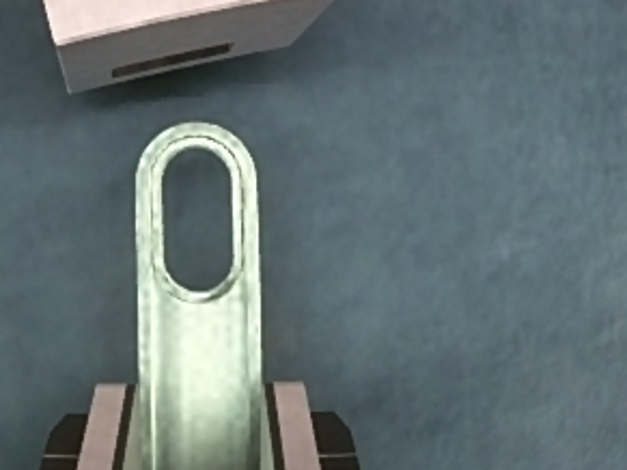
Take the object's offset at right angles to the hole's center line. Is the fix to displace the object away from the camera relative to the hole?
Yes
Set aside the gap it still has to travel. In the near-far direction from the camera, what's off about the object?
It's too near the camera.
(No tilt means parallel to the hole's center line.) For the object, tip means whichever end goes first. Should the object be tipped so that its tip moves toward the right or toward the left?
Its tip should move toward the left.
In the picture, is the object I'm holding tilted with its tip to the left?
No
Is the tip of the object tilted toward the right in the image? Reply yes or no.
yes
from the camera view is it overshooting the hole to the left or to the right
to the right
